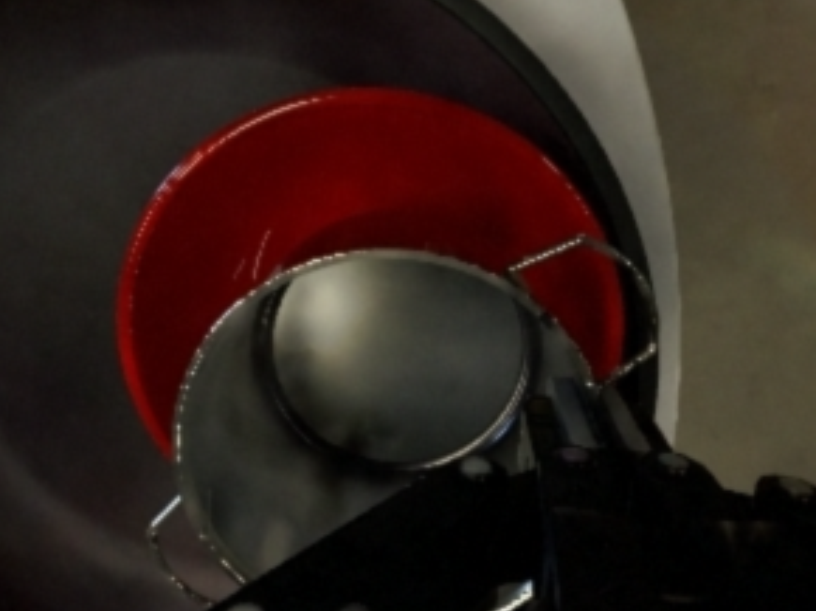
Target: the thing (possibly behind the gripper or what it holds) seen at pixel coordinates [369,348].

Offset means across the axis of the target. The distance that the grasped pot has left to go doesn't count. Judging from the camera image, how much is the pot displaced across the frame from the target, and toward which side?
9 mm toward the right

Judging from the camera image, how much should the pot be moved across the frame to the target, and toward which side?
9 mm toward the left

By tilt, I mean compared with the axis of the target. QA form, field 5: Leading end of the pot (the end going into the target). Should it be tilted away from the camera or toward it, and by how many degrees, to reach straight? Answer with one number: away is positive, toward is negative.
-4°

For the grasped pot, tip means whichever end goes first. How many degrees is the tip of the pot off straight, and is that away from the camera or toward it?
4°, away from the camera

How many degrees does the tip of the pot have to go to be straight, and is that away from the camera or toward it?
4°, toward the camera

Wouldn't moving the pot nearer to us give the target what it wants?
No

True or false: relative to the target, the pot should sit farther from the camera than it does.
True
